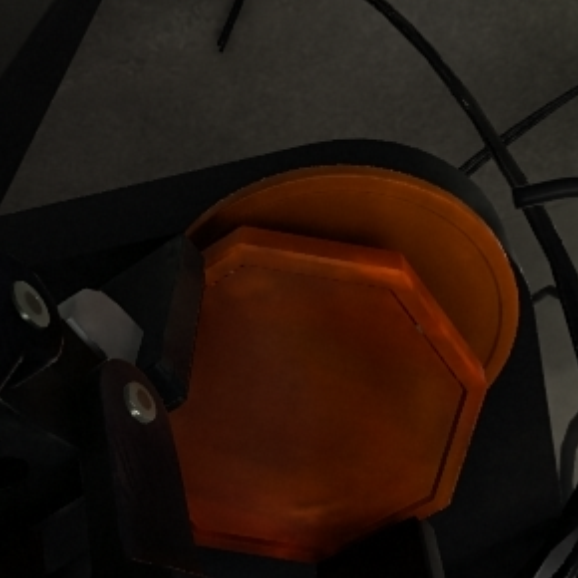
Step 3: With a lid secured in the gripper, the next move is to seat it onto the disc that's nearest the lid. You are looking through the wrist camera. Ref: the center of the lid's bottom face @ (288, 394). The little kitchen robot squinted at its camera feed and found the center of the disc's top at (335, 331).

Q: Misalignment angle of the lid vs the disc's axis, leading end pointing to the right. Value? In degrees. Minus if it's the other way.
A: 3
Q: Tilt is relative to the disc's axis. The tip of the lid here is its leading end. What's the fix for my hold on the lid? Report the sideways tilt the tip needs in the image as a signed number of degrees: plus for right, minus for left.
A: -3°
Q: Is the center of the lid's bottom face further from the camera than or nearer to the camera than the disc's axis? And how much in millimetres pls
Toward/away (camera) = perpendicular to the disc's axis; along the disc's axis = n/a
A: Further, 6.3 mm
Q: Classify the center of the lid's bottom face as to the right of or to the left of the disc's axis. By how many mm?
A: Left, 9.0 mm
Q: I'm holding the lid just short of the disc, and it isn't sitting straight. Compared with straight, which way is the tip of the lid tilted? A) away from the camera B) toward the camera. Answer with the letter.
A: A
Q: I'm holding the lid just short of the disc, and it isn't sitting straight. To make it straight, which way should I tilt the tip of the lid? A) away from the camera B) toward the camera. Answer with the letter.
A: B
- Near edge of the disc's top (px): (327, 173)
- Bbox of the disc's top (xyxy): [151, 176, 517, 457]
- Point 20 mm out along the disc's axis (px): (343, 415)
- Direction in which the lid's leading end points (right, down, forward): [0.03, -0.39, 0.92]
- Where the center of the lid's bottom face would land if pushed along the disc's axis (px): (287, 360)
